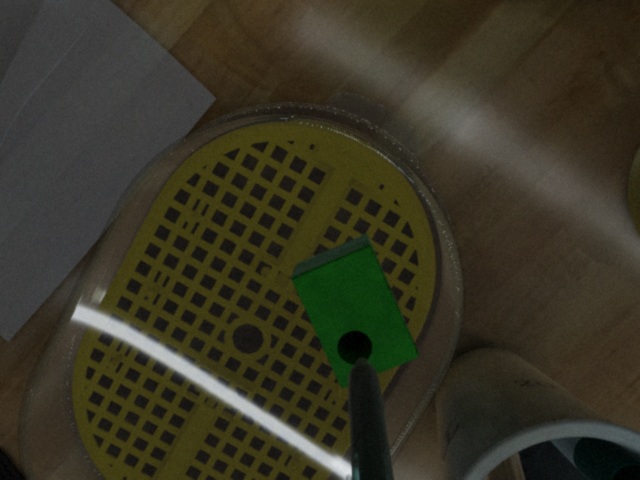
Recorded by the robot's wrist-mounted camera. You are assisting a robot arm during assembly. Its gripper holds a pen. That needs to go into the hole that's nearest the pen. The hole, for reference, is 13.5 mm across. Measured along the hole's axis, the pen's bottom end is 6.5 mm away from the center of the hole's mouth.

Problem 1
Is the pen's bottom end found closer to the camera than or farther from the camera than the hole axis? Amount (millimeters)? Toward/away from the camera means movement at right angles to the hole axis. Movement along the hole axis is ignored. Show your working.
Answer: Leading end at (361,360), hole at (354,347)
Gap along the axis ≈ 6.5 mm
Pushed straight in, it lands at (361,355)
Its miss has a component of 8.1 px farther from the camera
Scale that way ≈ 2.49 px/mm
Offset = 8.1 / 2.49 = 3.3 mm
=> Farther, 3.3 mm

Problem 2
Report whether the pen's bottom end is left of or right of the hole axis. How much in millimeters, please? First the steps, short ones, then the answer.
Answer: Leading end at (361,360), hole at (354,347)
Gap along the axis ≈ 6.5 mm
Pushed straight in, it lands at (361,355)
Its miss has a component of 5.8 px right
Scale that way ≈ 2.58 px/mm
Offset = 5.8 / 2.58 = 2.2 mm
=> Right, 2.2 mm

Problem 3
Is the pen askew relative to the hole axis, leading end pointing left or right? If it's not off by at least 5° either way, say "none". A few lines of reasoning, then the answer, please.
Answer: Leading end at (361,360)
50 mm back along its center line: (366,416)
If it were straight, that would be at (367,415)
The difference has a component of 0.6 px left
At about 3.32 px/mm, that's 0.6 / 3.32 = 0.2 mm
Its back end leans asin(0.2 / 50) = 0° that way
=> none

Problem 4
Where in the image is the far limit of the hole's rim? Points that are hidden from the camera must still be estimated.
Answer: (356,364)

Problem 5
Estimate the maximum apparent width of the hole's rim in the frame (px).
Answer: 35 px

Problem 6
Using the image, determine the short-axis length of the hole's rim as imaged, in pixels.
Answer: 33 px

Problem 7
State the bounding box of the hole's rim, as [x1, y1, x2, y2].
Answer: [337, 330, 372, 364]

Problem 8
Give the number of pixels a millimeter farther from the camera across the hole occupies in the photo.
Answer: 2.5

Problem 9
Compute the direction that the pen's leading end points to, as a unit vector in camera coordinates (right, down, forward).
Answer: [0.03, -0.15, 0.99]

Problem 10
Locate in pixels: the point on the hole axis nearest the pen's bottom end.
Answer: (355,353)

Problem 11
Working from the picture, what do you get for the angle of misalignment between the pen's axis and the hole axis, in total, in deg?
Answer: 0°
